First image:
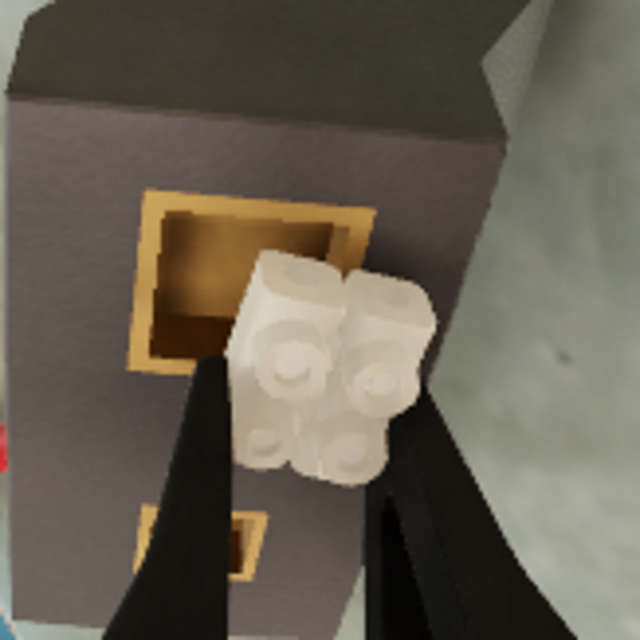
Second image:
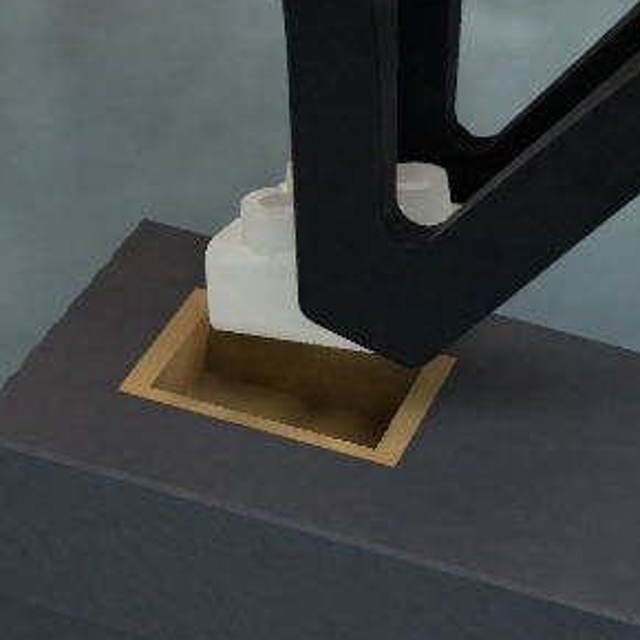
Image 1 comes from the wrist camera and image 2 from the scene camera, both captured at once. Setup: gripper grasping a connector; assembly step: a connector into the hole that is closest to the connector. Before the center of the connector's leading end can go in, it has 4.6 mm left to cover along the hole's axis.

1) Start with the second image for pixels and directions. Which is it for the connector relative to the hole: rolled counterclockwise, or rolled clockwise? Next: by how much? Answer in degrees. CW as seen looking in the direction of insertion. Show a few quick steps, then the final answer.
Across its leading end, its midline runs from (254, 298) to (451, 327)
Matched to the hole, that would run from (247, 305) to (457, 319)
So it's rolled about 10° clockwise
So: clockwise, 10°

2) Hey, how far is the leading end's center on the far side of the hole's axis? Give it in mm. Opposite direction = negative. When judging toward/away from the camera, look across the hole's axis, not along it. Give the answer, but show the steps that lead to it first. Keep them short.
The second image: leading end at (351, 312), hole at (291, 373)
The first image: leading end at (310, 346), hole at (244, 295)
Let g be the gap along the axis, d the offset away from the second image's camera, and s the offset to the right in the second image
s ≈ 5.2 mm
In the second image it looks 7.6 mm out along the axis: 0.88 g + 0.47 d = 7.6
In the first image it looks 7.9 mm across the axis (right is positive): 1.0 d + 0.05 s = 7.9
Solving: g = 4.6 mm, d = 7.6 mm
So: 7.6

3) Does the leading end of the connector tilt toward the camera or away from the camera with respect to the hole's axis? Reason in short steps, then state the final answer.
Leading end at (351, 312)
10 mm back along its center line: (347, 227)
If it were straight, that would be at (366, 230)
The difference has a component of 1.8 px away from the camera
At about 4.04 px/mm, that's 1.8 / 4.04 = 0.4 mm
Its tail end leans asin(0.4 / 10) = 2° that way, so its leading end points toward the camera
So: toward

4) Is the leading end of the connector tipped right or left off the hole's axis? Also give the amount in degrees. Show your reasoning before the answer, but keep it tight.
Leading end at (351, 312)
10 mm back along its center line: (347, 227)
If it were straight, that would be at (366, 230)
The difference has a component of 19.4 px left
At about 9.36 px/mm, that's 19.4 / 9.36 = 2.1 mm
Its tail end leans asin(2.1 / 10) = 12° that way, so its leading end points right
So: right, 12°
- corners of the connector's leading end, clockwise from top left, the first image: (259, 247), (421, 284), (356, 435), (204, 404)
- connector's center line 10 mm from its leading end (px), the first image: (319, 393)
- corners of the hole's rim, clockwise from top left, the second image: (213, 302), (427, 361), (375, 449), (149, 386)
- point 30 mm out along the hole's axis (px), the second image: (335, 119)
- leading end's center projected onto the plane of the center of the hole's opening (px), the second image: (345, 349)
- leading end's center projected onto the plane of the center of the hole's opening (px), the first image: (308, 321)
